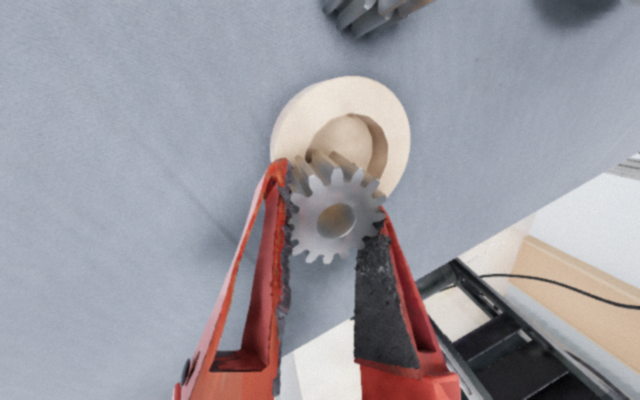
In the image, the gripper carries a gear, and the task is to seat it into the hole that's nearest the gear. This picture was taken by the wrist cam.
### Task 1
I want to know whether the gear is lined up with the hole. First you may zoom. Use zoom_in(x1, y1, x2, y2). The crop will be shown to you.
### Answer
zoom_in(210, 30, 480, 300)
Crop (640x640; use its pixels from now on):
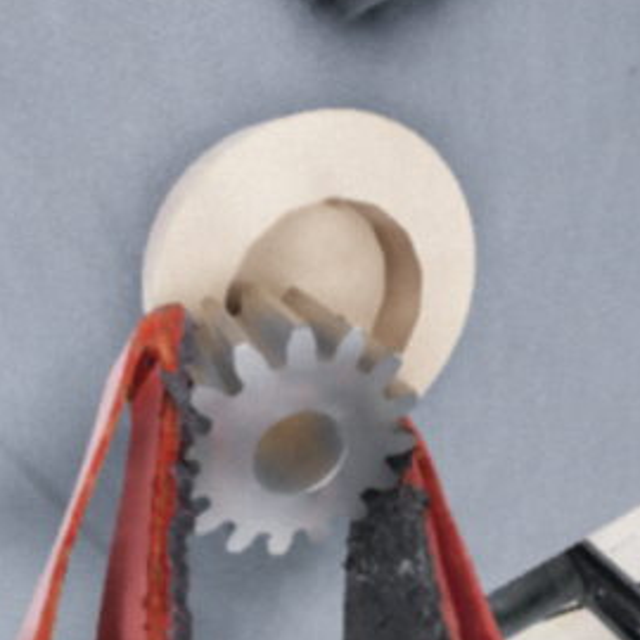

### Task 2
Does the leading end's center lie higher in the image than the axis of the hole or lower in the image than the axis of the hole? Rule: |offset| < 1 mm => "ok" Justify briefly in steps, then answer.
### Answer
Leading end at [256, 386], hole at [328, 315]
Gap along the axis ≈ 3.8 mm
Pushed straight in, it lands at [250, 378]
Its miss has a component of 54.5 px down in the image
Scale that way ≈ 4.5 px/mm
Offset = 54.5 / 4.5 = 12.1 mm
Final answer: lower

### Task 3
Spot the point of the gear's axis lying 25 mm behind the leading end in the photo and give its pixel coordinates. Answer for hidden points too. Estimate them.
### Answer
[300, 454]

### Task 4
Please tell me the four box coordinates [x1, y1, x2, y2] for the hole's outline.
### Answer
[224, 197, 422, 411]

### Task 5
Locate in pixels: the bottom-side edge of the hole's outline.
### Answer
[321, 409]

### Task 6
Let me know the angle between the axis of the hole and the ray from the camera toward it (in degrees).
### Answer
31 degrees
